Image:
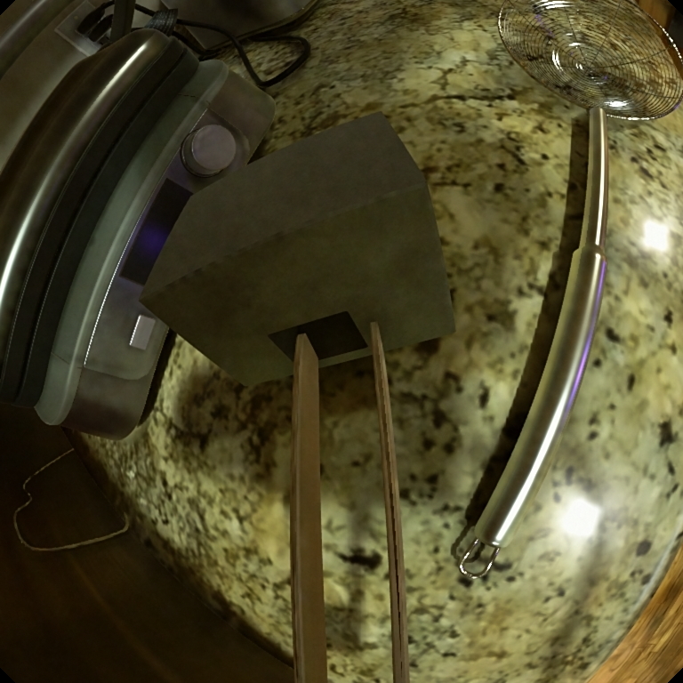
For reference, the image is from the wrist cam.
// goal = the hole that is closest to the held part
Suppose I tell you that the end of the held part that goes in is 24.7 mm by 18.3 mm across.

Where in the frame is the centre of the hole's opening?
[319, 341]
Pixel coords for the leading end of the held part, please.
[341, 341]
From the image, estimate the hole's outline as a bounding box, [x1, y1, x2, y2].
[266, 310, 368, 365]
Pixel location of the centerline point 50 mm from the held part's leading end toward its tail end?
[348, 506]
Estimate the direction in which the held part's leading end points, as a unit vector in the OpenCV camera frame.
[-0.03, -0.80, 0.59]
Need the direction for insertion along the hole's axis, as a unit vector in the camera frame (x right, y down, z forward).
[-0.06, -0.81, 0.58]
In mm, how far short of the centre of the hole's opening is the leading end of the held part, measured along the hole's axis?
0.8 mm
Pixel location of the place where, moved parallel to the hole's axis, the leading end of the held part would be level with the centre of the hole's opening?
[341, 339]
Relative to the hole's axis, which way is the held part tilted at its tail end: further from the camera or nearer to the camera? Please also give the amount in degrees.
Nearer, 1°
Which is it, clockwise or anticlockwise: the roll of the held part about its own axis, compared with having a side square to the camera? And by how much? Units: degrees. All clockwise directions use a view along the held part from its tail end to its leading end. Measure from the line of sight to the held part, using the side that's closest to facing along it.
Anticlockwise, 11°
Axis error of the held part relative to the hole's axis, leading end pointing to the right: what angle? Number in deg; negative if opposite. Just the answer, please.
1
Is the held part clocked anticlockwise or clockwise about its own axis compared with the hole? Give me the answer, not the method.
Clockwise
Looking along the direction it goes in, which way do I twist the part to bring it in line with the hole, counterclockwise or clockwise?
Twist it 9° counterclockwise.
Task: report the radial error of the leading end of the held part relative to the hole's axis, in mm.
7.2 mm
